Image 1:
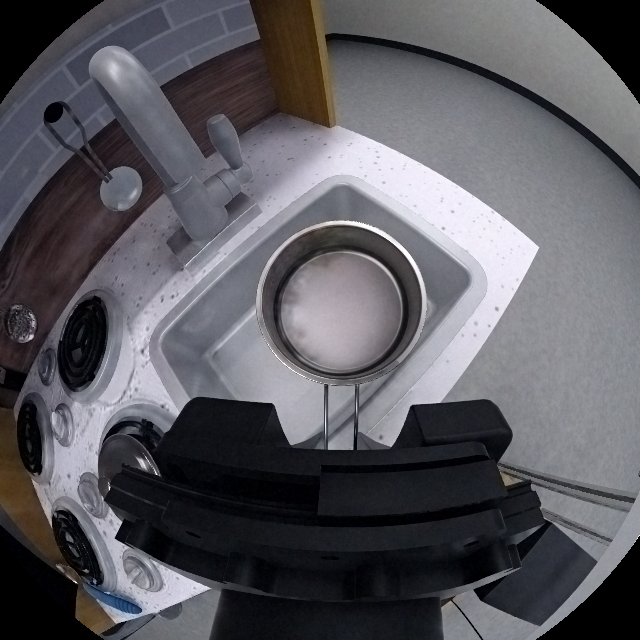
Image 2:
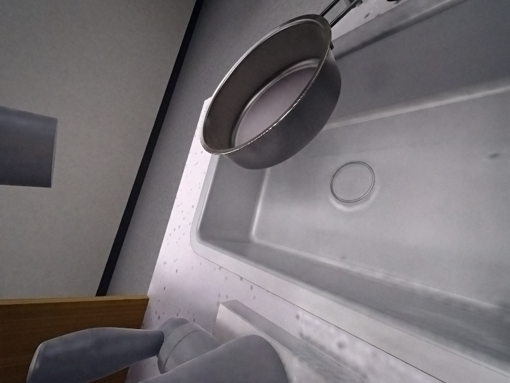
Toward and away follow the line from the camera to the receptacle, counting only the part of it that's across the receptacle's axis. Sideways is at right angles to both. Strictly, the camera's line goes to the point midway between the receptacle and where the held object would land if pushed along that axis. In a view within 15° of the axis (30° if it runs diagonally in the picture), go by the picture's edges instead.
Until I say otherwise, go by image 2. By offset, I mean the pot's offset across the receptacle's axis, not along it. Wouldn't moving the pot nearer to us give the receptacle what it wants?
Yes

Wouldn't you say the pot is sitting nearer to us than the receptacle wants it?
No

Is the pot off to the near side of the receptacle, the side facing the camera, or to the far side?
far

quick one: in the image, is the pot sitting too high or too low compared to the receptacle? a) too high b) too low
a

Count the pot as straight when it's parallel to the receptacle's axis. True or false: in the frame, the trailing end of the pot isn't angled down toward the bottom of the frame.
True

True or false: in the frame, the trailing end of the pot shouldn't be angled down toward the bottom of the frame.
False

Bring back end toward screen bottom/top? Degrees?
Toward screen bottom, 8°
